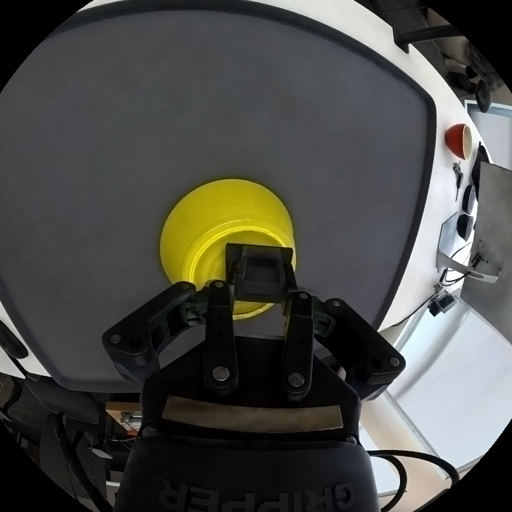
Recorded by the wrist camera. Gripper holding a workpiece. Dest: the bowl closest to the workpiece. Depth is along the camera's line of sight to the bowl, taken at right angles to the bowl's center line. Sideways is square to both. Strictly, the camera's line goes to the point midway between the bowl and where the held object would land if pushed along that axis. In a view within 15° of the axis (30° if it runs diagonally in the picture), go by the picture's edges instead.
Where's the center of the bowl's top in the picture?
[242, 276]
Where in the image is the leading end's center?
[257, 275]
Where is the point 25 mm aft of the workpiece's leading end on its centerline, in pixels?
[256, 289]
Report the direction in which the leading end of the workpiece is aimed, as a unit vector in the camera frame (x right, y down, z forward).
[0.02, -0.42, 0.91]
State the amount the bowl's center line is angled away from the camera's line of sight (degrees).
35.2
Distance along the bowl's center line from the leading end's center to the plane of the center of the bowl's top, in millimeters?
15.7 mm
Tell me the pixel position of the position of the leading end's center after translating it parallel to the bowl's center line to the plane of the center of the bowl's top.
[252, 267]
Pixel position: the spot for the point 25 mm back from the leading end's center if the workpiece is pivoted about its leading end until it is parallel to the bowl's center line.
[266, 290]
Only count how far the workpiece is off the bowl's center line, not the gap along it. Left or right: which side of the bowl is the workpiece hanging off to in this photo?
right
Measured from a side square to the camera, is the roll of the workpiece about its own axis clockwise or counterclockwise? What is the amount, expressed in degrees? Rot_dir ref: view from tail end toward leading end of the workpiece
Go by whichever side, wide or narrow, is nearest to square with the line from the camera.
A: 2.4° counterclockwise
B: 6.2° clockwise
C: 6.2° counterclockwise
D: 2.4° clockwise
D
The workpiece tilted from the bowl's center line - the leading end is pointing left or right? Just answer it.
Right
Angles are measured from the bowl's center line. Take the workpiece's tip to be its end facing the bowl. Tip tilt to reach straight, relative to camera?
10.1° toward the camera.
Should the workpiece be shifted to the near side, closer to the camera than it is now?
No
